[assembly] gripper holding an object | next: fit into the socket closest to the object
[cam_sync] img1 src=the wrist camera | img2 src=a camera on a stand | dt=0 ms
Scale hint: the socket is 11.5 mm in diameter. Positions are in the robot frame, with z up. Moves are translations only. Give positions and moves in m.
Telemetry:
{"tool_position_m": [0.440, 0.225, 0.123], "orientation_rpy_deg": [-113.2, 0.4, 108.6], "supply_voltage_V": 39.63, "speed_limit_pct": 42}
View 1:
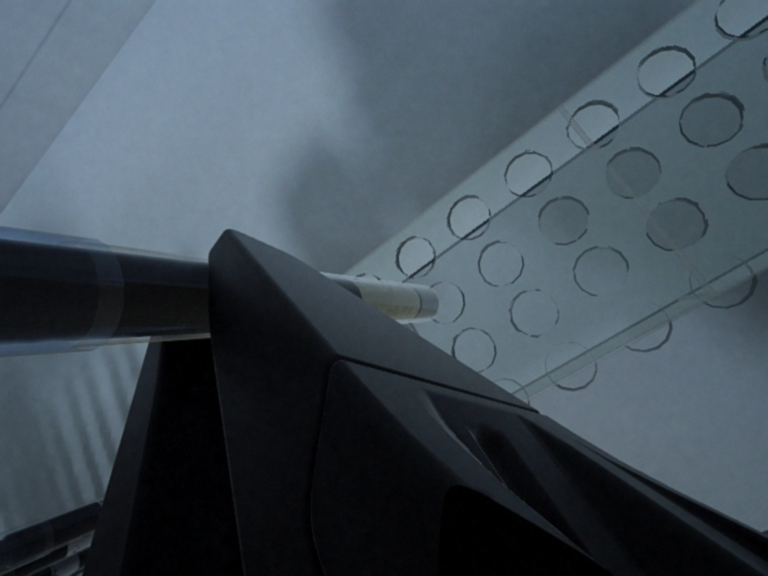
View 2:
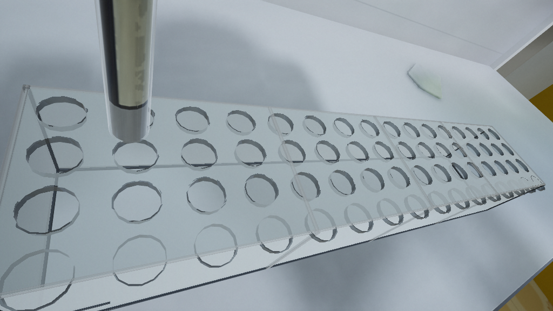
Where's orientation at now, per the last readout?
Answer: [-113.2, 0.4, 108.6]
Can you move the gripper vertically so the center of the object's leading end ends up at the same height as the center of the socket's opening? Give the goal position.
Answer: [0.440, 0.225, 0.112]
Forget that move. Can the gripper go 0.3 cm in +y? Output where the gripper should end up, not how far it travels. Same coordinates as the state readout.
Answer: [0.440, 0.228, 0.123]
